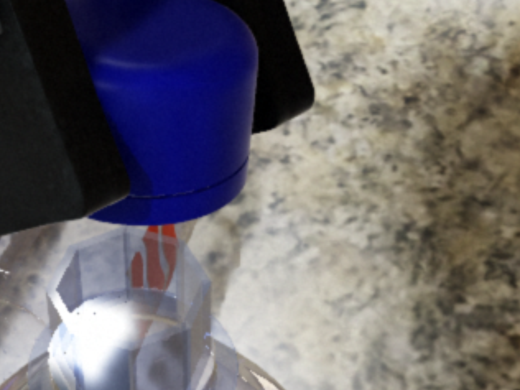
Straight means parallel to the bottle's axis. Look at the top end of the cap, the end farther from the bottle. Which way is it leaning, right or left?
Right

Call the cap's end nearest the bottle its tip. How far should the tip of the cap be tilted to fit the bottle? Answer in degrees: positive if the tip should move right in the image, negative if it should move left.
+4.3°

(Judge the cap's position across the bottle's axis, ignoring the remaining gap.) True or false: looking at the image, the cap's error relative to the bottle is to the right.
True

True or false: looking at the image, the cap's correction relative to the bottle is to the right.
False

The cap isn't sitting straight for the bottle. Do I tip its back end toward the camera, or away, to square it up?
Toward

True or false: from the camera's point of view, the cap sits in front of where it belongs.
True
